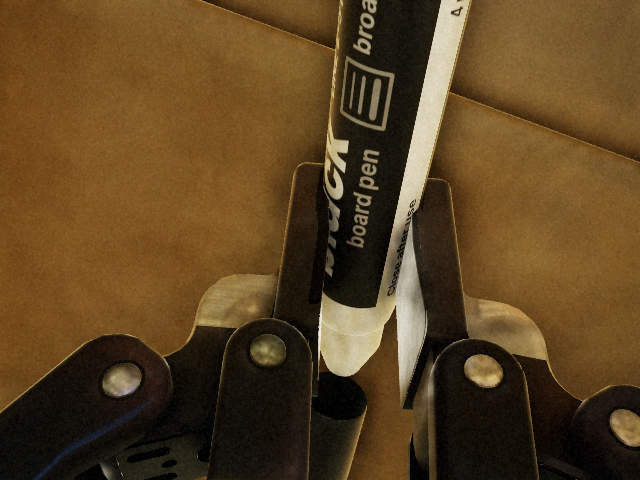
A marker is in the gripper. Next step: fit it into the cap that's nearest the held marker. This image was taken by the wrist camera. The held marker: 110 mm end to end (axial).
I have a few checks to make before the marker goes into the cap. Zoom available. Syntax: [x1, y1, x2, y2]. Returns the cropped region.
[240, 140, 580, 480]
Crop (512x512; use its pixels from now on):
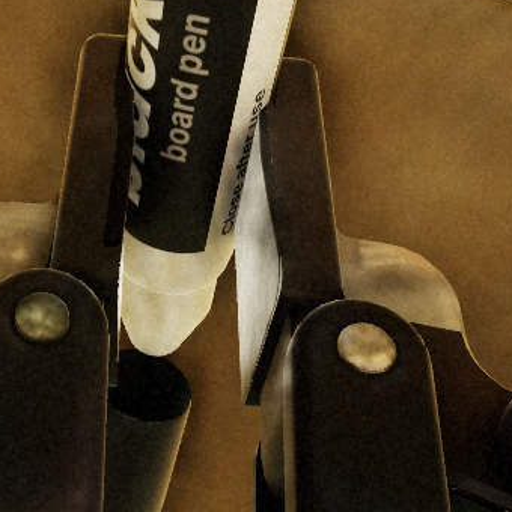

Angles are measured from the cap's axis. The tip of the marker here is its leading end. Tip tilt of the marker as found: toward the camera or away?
As found, the tip is tilted 14° away from the camera.

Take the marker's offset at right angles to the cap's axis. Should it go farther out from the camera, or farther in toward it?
Farther in toward the camera, 4.5 mm.

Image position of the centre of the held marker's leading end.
(155, 333)

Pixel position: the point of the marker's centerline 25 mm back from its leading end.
(174, 221)

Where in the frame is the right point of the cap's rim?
(189, 403)

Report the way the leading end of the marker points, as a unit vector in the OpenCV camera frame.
[-0.08, 0.72, 0.68]

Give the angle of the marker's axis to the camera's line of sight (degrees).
37

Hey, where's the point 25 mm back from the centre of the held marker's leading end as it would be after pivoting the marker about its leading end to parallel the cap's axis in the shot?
(202, 202)

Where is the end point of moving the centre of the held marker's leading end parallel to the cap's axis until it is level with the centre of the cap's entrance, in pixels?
(144, 364)

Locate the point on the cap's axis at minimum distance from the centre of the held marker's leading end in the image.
(154, 354)
